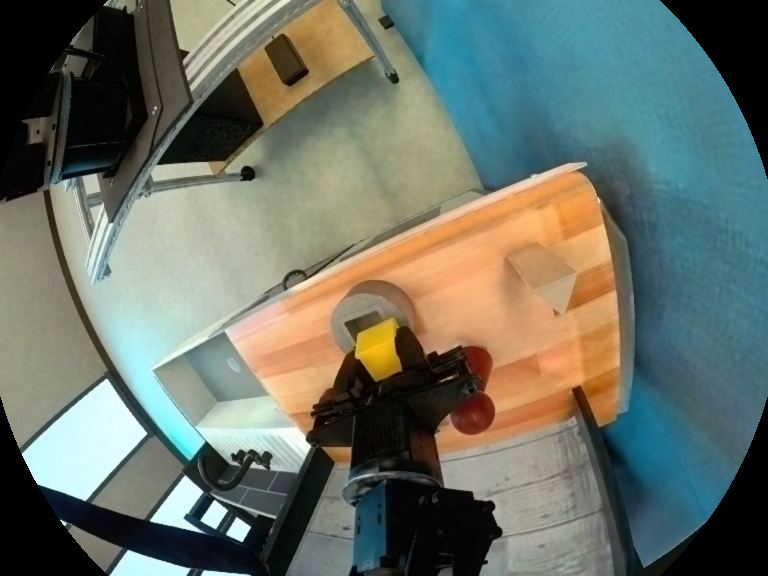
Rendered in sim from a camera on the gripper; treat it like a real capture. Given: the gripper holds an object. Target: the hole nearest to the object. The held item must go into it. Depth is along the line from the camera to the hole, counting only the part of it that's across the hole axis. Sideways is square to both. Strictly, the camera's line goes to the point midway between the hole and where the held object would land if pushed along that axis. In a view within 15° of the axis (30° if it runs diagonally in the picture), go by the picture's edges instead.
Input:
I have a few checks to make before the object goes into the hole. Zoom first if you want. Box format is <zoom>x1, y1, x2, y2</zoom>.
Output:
<zoom>320, 240, 490, 410</zoom>
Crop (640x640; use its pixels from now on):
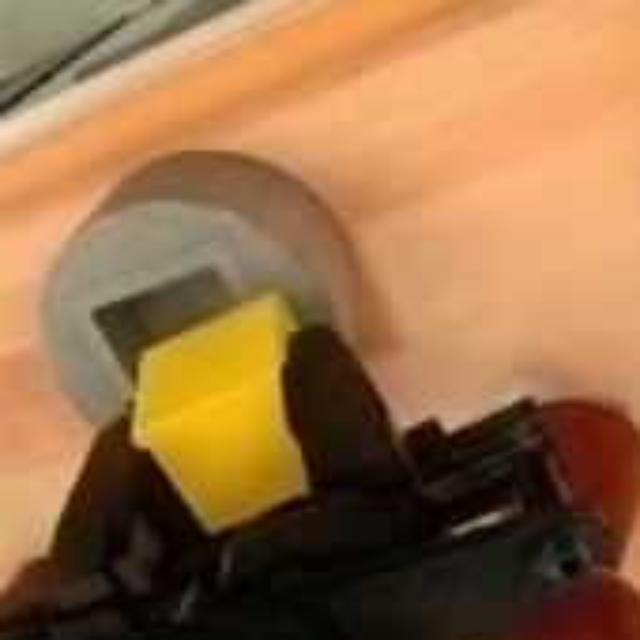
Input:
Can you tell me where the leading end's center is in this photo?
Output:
[242, 377]
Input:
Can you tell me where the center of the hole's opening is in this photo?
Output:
[185, 350]
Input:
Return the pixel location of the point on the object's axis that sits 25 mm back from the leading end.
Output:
[244, 452]
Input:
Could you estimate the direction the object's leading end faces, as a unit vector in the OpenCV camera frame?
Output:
[-0.01, -0.36, 0.93]
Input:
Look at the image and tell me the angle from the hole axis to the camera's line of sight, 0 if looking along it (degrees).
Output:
35 degrees
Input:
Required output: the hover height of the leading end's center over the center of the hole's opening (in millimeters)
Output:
5.0 mm
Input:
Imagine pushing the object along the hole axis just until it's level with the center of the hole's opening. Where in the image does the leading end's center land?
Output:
[248, 364]
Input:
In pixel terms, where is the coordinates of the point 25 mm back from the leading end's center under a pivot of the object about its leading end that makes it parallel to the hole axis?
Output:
[211, 453]
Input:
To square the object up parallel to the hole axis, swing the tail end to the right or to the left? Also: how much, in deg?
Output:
Left, 12 degrees
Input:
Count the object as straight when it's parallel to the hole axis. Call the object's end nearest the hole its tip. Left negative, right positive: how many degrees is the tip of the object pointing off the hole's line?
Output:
-12°
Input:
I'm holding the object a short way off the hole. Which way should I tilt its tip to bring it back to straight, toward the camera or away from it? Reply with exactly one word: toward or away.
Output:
toward
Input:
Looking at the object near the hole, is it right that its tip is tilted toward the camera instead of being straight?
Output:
No
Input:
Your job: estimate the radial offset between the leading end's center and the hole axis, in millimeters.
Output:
13.1 mm
